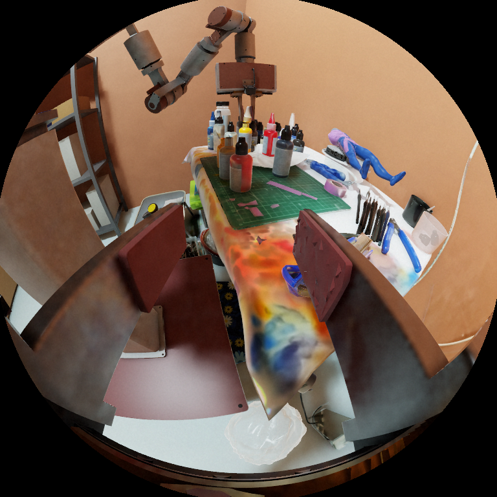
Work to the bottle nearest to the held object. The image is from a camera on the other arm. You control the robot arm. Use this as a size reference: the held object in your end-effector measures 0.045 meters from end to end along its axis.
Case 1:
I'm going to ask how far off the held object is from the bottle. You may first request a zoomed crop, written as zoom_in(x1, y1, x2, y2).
zoom_in(200, 60, 300, 160)
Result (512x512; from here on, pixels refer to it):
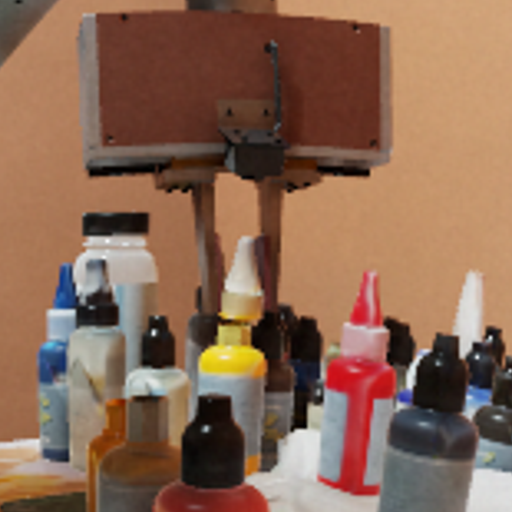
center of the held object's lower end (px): [239, 315]
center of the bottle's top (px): [234, 325]
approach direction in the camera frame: [-0.06, 0.68, 0.73]
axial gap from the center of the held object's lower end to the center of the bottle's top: 4.7 mm
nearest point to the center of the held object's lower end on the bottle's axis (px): [235, 317]
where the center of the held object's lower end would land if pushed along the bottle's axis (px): [239, 323]
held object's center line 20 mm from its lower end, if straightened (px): [241, 280]
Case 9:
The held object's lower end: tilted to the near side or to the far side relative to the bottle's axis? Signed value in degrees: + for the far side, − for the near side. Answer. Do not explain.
+9
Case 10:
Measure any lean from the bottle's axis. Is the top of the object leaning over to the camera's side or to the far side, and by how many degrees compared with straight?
To the camera's side, 9 degrees.
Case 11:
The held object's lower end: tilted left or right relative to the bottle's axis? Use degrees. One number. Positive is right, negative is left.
-2
